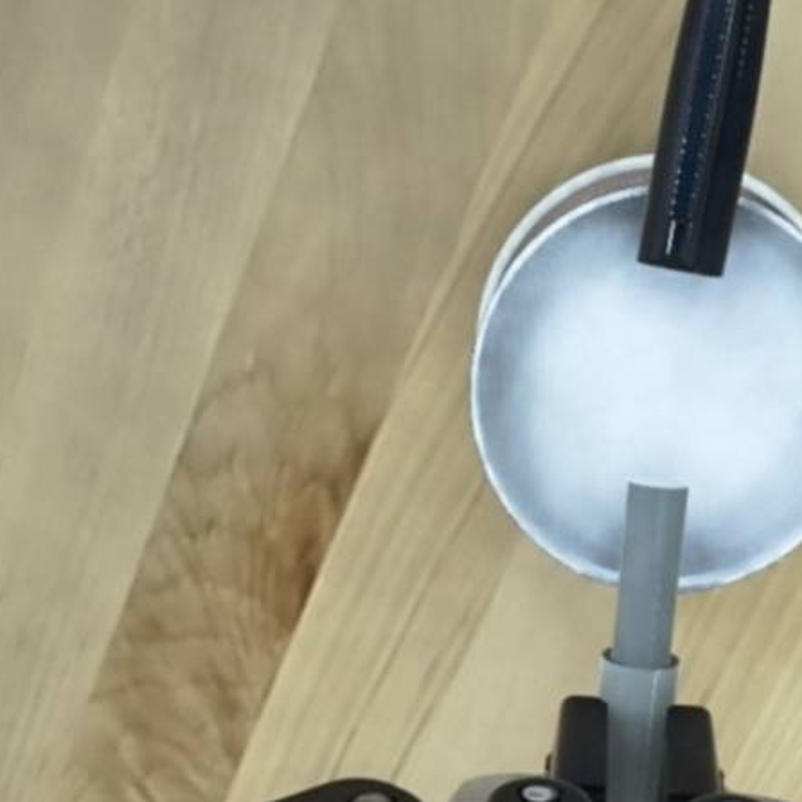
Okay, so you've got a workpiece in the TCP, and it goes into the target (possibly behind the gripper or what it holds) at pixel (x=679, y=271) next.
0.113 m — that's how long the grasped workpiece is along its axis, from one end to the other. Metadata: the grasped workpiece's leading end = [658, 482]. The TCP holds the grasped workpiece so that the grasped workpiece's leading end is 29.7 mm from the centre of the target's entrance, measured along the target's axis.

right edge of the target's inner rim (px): [715, 277]
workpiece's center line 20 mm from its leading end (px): [645, 614]
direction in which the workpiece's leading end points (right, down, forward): [0.10, -0.97, -0.24]
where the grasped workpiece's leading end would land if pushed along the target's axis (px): [698, 274]
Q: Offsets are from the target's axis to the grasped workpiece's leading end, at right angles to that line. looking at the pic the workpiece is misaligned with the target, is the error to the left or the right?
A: to the right
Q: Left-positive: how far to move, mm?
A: 2.7 mm
